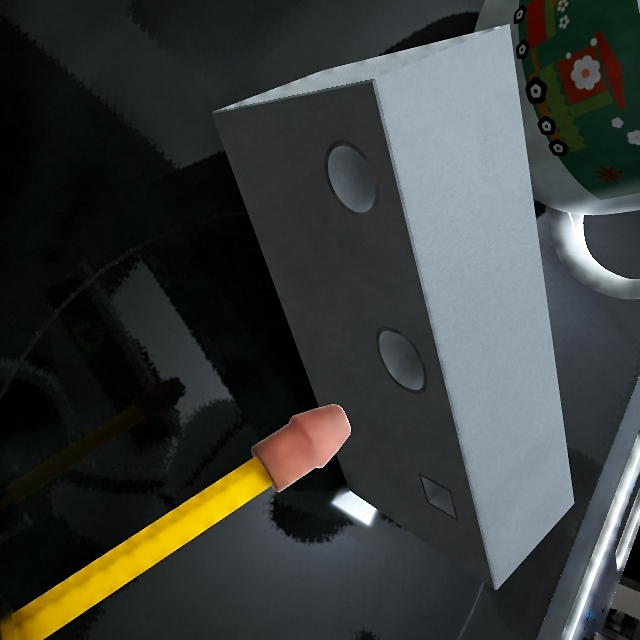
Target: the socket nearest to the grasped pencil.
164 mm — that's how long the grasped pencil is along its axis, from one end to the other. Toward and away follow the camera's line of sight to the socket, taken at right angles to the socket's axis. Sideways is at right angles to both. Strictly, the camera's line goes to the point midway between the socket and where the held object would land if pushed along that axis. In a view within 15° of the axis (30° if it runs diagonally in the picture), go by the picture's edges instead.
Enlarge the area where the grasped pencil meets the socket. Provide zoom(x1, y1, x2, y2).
zoom(140, 240, 480, 580)
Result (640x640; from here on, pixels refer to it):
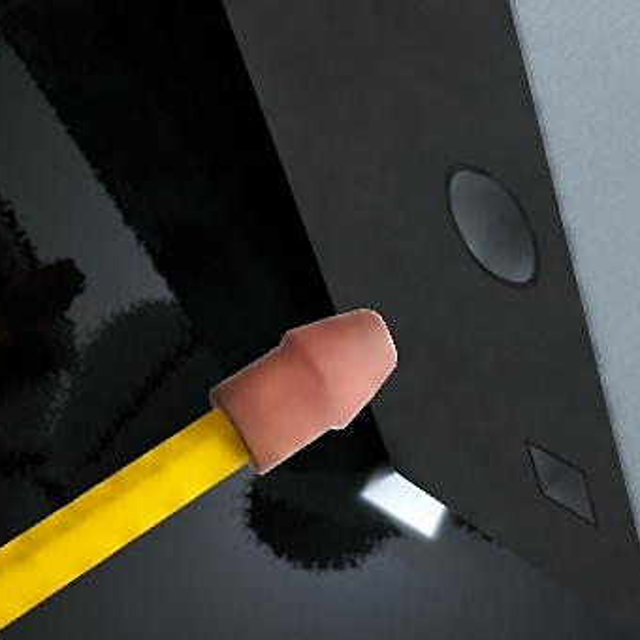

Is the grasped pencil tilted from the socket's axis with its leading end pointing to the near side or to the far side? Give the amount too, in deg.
8° to the near side

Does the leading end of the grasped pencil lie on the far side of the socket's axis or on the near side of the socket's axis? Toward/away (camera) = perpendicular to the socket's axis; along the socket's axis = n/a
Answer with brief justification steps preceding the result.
Leading end at (384, 333), socket at (491, 227)
Gap along the axis ≈ 20.0 mm
Pushed straight in, it lands at (494, 250)
Its miss has a component of 11.1 px to the far side
Scale that way ≈ 3.84 px/mm
Offset = 11.1 / 3.84 = 2.9 mm
=> far side
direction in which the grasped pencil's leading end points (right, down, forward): [0.82, -0.48, 0.32]
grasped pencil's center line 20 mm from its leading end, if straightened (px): (258, 428)
